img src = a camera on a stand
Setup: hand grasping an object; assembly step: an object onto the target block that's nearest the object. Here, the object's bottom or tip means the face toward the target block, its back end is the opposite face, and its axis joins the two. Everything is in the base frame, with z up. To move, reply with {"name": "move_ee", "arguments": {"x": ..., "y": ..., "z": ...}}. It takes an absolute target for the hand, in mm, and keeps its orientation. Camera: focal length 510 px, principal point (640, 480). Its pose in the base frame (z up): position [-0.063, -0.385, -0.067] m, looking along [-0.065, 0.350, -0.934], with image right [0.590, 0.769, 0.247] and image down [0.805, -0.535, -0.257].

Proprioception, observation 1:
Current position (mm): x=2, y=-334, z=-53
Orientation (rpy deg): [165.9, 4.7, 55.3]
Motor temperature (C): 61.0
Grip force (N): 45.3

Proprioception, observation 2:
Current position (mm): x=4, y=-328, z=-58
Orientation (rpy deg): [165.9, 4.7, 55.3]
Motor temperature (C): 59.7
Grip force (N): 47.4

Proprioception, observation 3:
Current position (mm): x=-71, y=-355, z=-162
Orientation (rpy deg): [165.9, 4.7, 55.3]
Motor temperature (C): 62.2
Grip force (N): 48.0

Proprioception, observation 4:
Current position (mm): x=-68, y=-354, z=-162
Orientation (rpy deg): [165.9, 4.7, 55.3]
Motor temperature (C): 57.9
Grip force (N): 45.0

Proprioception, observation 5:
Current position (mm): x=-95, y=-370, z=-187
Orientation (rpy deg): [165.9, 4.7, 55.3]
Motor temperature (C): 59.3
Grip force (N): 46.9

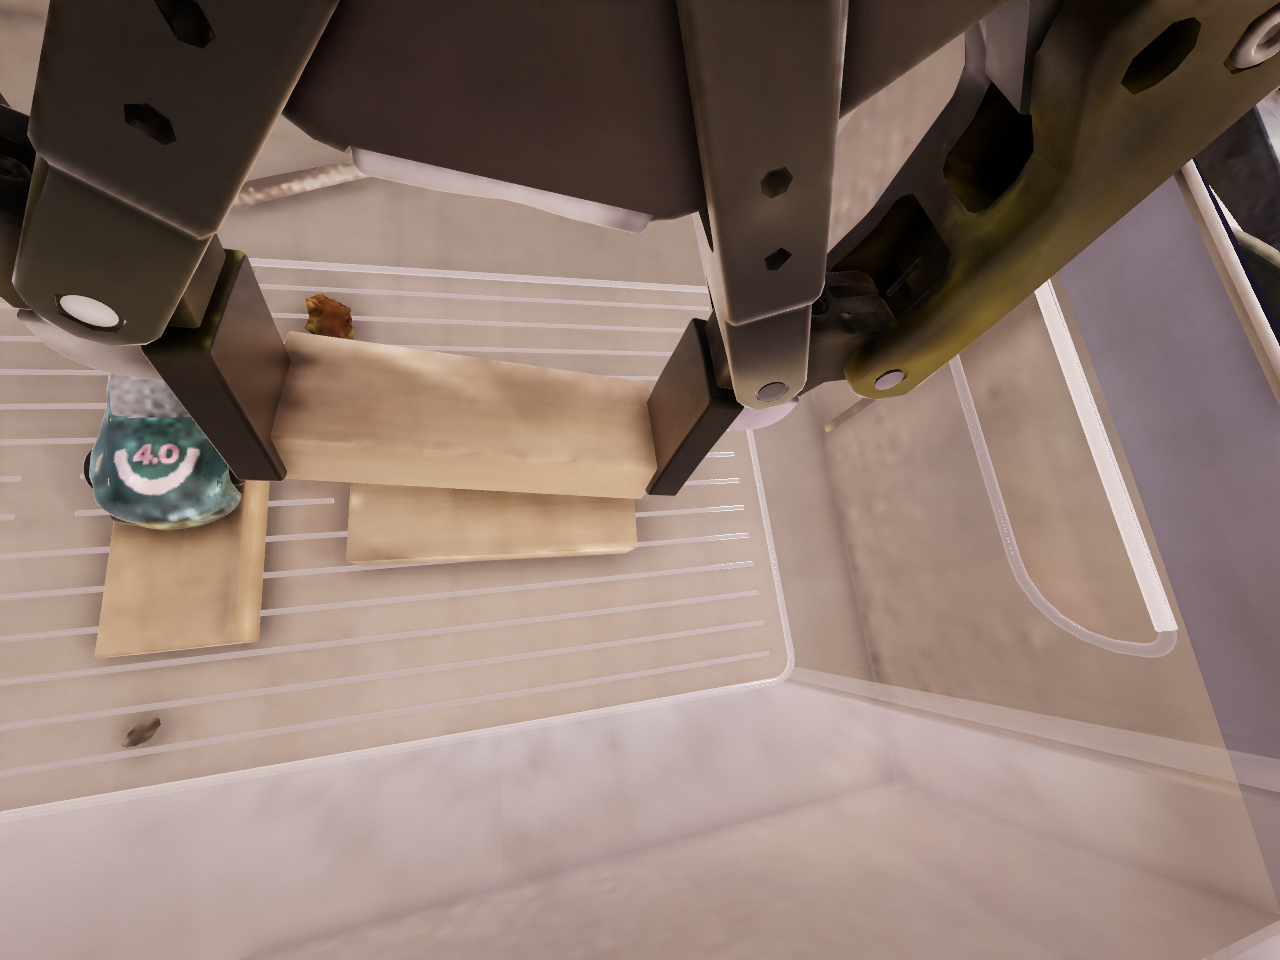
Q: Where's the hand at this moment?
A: x=-95, y=-370, z=-187
